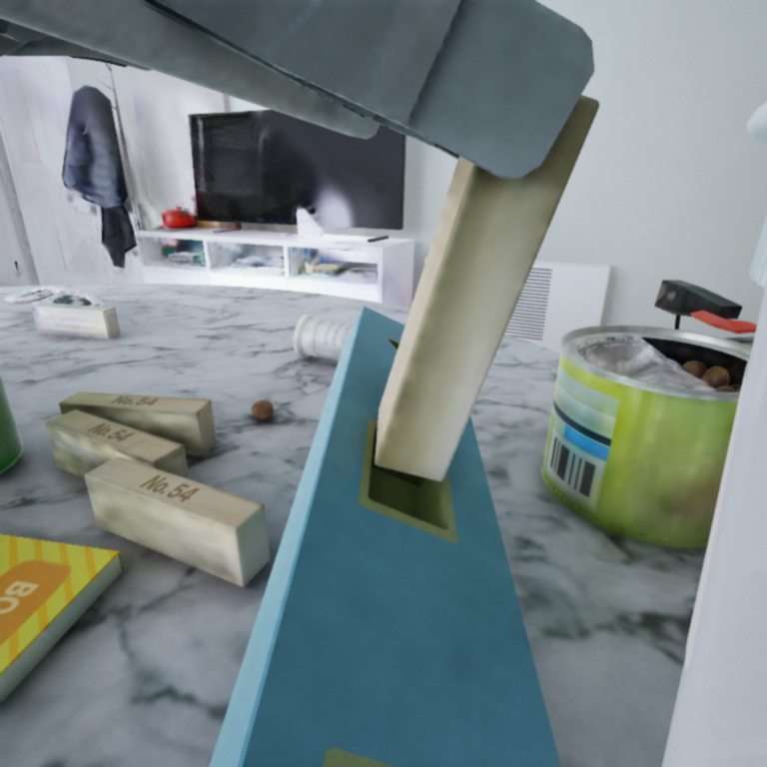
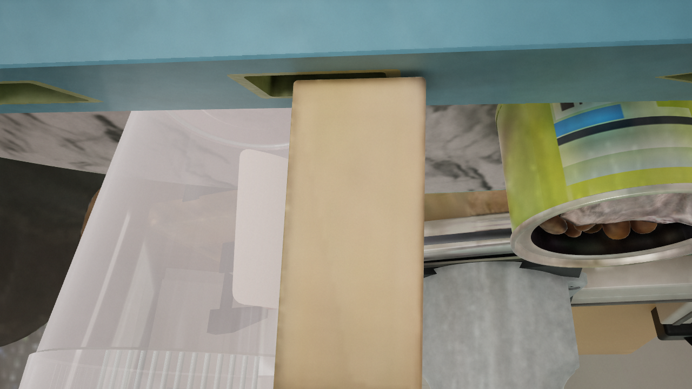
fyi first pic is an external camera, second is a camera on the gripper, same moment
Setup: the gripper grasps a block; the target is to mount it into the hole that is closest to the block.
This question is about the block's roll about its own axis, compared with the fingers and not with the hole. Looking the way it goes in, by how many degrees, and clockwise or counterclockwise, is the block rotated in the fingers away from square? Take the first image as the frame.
It's rotated 9.2° counterclockwise away from square.
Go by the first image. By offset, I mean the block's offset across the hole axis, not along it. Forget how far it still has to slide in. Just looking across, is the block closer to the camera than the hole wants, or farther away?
farther away
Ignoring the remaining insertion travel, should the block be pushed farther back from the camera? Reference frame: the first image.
No.
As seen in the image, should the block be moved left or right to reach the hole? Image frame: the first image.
Right
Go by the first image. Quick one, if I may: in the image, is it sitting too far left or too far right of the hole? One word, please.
left
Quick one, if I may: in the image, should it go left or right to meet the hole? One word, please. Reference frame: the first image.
right
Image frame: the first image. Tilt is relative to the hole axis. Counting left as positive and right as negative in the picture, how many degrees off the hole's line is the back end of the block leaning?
9.2°
